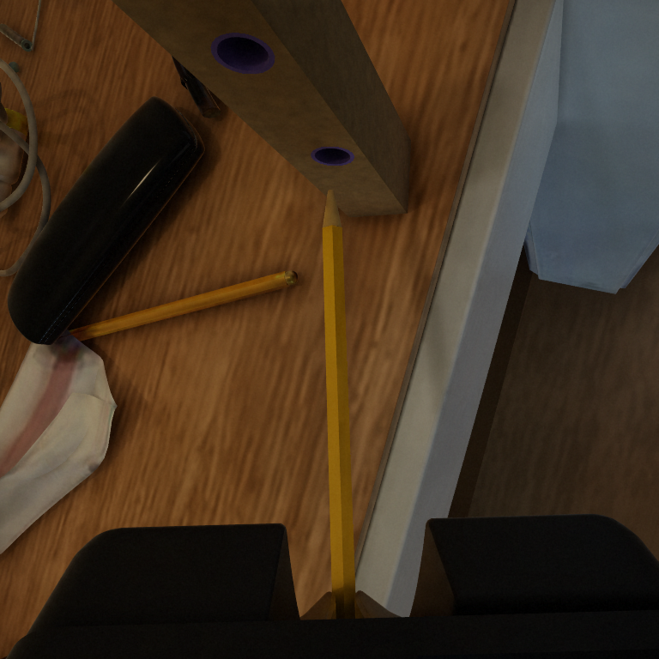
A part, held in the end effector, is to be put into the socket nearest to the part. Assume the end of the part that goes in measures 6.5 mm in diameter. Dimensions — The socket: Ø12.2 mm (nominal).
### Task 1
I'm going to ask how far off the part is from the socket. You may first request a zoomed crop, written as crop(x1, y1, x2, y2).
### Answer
crop(230, 90, 420, 280)
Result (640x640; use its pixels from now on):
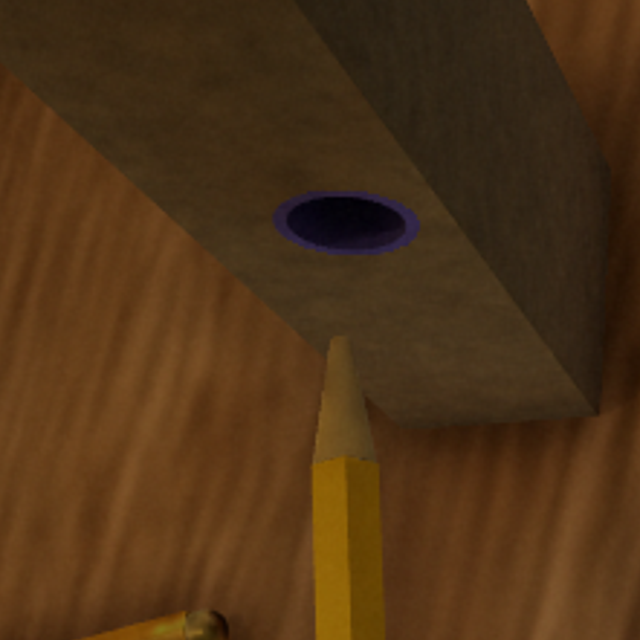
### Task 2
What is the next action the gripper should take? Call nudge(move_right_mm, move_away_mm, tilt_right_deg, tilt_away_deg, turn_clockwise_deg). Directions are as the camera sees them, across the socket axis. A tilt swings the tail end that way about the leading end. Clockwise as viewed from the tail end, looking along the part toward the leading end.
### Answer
nudge(-0.2, -1.7, -5, 9, 0)
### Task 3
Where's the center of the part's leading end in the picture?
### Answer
[340, 340]
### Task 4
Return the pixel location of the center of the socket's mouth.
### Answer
[346, 224]
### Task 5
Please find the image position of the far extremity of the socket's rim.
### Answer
[344, 249]
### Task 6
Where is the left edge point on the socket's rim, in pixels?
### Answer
[285, 220]
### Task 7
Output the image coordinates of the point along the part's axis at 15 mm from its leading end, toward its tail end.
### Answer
[345, 475]
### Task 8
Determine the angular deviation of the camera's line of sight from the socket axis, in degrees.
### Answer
65
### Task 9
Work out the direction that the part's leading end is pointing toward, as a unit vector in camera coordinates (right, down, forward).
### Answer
[-0.03, -0.97, 0.24]
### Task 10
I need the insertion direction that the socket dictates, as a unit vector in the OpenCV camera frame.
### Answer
[0.06, -0.99, 0.09]
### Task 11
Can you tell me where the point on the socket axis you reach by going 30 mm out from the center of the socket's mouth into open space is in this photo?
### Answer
[328, 512]
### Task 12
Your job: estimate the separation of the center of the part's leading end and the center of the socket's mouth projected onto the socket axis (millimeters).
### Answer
11.5
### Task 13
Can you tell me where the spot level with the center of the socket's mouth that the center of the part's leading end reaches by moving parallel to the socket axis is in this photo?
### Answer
[347, 231]
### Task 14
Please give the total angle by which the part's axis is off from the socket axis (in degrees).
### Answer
10
